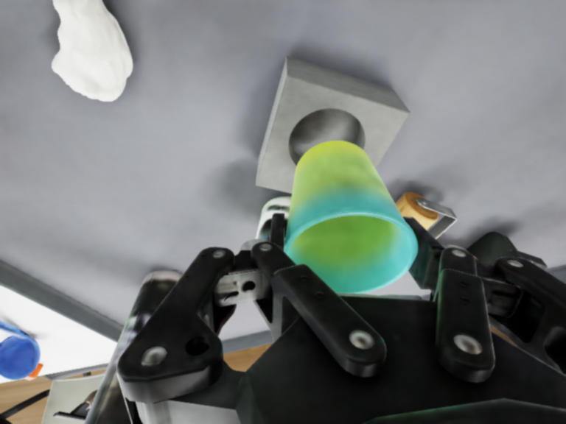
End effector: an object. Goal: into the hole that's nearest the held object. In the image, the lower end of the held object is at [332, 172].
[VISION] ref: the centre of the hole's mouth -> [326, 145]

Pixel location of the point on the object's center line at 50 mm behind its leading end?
[341, 224]
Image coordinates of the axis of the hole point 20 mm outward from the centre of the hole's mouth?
[329, 160]
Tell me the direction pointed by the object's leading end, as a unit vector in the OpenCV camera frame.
[0.03, -0.68, 0.73]
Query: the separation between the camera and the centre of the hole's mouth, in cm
21.9 cm
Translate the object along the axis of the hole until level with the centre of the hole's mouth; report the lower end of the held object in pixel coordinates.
[328, 154]
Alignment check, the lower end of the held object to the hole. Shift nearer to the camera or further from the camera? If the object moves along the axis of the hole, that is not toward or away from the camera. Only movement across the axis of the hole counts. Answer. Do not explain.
nearer
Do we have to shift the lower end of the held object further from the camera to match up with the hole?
no
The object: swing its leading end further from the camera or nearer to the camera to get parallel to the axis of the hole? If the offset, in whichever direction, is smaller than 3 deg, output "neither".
neither
